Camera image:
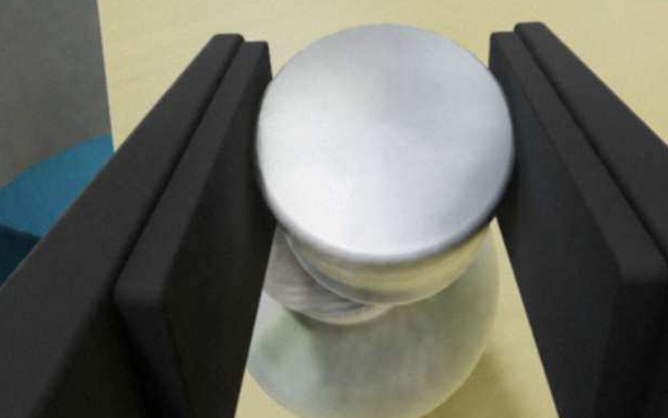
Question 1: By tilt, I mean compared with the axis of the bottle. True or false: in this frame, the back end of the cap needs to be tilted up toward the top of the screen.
False
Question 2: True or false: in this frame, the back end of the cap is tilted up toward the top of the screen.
True
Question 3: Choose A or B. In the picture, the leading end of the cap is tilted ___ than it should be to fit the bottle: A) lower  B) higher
A
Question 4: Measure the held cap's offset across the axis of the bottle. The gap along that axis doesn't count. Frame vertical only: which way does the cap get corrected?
Toward the bottom
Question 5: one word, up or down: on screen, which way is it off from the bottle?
up
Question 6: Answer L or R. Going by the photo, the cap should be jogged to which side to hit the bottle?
L
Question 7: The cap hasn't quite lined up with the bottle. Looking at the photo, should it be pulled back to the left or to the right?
It should be pulled back to the left.
